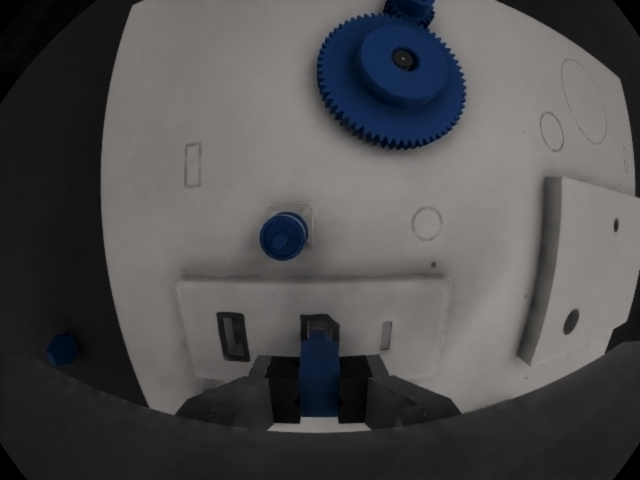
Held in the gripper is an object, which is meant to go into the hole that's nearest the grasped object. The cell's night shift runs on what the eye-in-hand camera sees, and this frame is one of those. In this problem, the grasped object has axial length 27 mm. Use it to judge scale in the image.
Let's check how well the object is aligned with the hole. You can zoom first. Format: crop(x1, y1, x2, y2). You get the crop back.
crop(250, 290, 390, 430)
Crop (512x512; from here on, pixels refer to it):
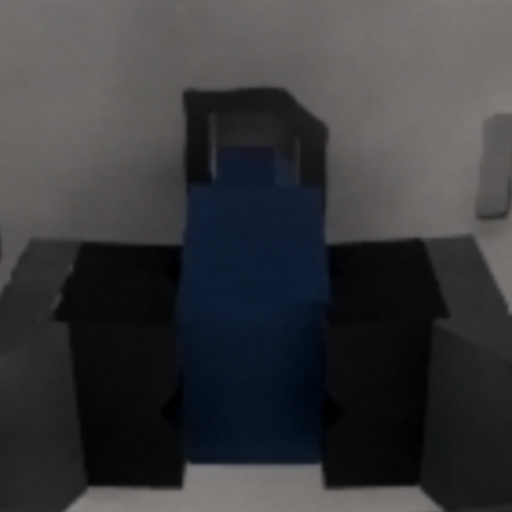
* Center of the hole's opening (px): (255, 184)
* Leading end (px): (254, 210)
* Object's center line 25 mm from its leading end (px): (253, 376)
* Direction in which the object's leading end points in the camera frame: [0.00, -0.22, 0.98]
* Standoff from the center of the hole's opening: 5.6 mm
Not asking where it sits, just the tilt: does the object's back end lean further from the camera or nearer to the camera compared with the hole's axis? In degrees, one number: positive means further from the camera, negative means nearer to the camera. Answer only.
4
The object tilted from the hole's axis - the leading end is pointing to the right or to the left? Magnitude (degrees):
0°
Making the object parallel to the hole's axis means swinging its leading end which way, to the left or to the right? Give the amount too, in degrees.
0°
